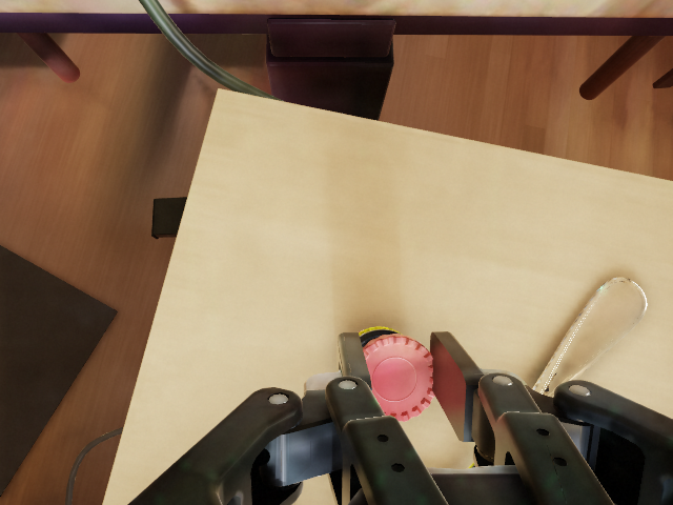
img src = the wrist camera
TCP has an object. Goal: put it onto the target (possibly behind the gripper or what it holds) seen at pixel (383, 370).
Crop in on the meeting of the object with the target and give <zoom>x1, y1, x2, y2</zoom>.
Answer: <zoom>320, 300, 480, 460</zoom>
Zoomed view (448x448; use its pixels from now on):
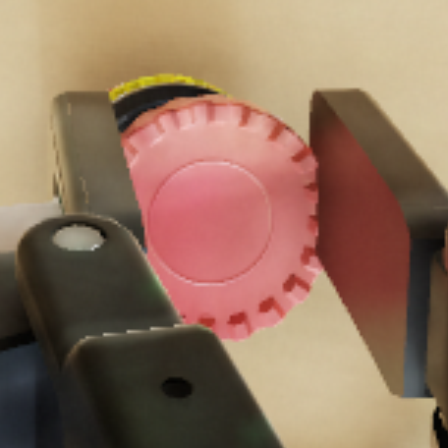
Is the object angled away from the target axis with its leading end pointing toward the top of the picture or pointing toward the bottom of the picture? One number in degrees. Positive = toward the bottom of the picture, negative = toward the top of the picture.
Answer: -15
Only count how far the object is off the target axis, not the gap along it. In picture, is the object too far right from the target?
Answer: Yes
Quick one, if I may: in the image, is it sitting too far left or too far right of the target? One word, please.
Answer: right
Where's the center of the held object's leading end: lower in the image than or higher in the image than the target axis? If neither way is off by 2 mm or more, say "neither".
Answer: neither
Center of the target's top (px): [177, 197]
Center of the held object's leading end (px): [205, 212]
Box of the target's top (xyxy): [63, 81, 291, 318]
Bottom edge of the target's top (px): [180, 319]
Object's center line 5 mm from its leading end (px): [212, 224]
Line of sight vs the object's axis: 21 degrees
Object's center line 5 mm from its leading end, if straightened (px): [212, 214]
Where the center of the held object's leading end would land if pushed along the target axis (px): [195, 207]
